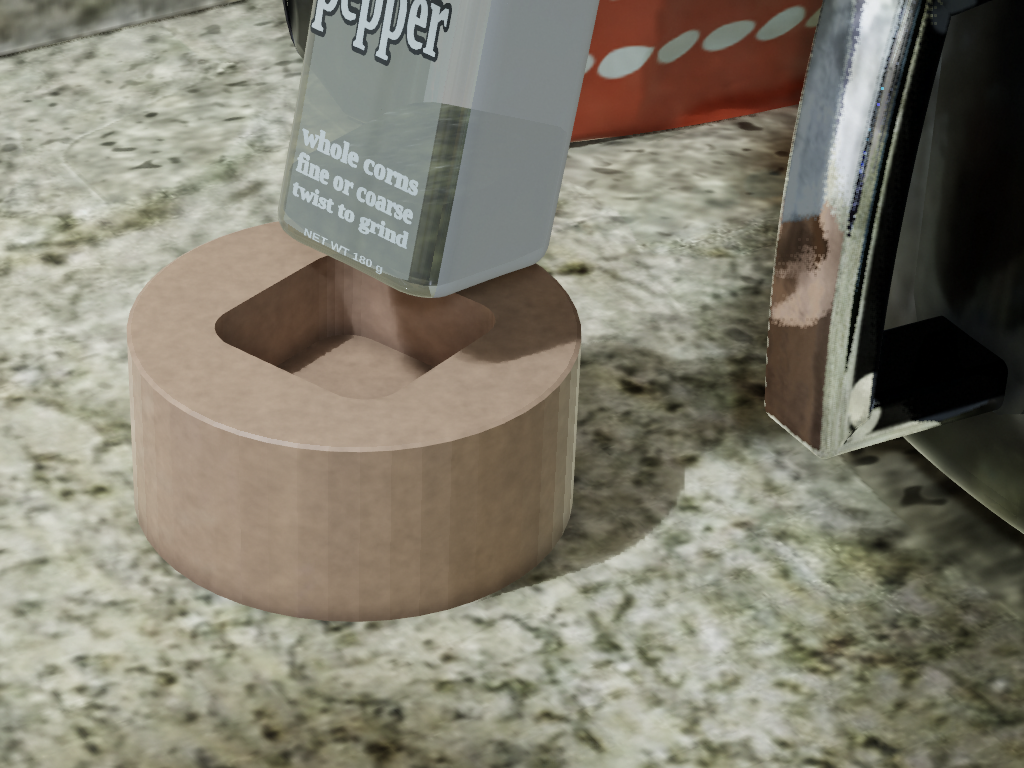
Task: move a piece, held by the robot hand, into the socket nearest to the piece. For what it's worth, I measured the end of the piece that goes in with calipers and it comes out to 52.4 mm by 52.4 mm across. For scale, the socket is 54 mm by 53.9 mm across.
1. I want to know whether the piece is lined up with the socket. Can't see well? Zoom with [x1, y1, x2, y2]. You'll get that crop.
[160, 40, 780, 660]
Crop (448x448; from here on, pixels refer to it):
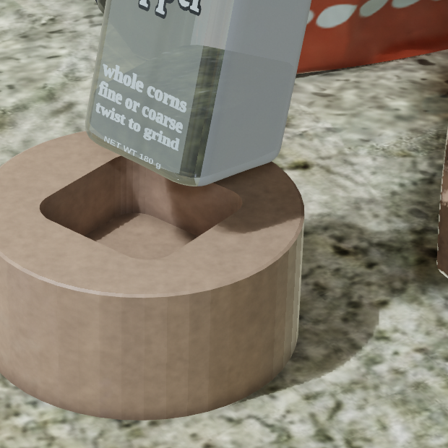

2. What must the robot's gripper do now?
Tilt the piece's back end 9° left and 6° to the near side, pivoting on its leading end. Move the piece 1.28 cm left and 0.60 cm to the near side. Then slide it straight in.

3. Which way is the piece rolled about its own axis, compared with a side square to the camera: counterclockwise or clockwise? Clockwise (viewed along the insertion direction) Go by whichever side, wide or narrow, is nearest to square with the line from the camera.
clockwise

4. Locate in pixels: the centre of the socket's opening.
(140, 204)

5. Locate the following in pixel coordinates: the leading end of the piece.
(180, 149)

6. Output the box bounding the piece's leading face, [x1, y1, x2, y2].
[76, 108, 281, 194]

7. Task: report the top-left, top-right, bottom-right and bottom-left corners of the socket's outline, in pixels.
(25, 209), (131, 147), (254, 200), (151, 267)

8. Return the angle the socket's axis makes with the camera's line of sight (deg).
59°

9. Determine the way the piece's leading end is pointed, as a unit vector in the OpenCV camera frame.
[-0.18, 0.89, 0.43]

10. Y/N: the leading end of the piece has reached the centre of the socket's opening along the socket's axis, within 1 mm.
no

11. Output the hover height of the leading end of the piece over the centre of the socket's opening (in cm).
1.79 cm

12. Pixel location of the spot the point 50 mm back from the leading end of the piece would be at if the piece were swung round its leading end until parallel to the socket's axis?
(182, 13)

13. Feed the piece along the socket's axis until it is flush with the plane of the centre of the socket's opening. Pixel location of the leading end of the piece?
(179, 195)

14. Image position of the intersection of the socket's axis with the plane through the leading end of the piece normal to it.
(141, 158)
